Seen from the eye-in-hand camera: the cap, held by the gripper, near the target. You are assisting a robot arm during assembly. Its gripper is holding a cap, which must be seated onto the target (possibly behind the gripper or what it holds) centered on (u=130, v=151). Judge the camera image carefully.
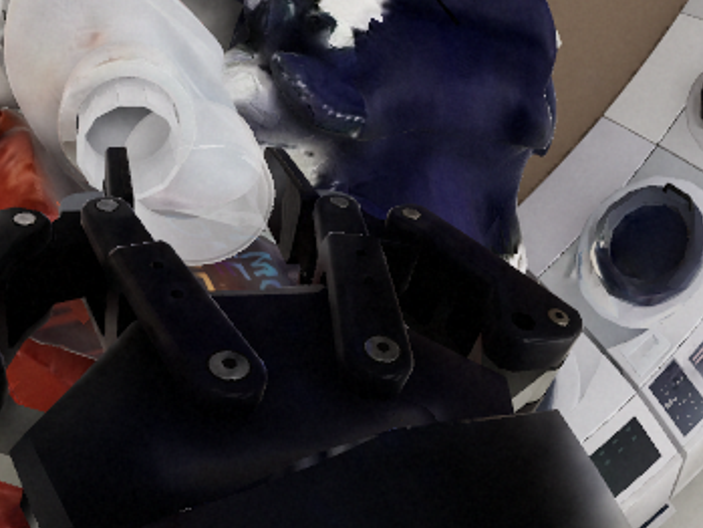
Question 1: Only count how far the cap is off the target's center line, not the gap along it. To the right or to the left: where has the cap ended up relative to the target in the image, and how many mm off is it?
To the right, 19 mm
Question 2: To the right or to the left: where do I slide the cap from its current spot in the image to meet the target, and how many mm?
To the left, 19 mm
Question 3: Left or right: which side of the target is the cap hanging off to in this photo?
right
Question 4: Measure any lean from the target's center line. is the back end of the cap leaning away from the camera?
yes
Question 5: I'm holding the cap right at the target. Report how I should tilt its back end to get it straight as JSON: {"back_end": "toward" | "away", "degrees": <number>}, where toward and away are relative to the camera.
{"back_end": "toward", "degrees": 5.8}
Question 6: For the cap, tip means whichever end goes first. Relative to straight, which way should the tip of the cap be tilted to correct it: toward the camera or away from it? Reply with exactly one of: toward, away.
away
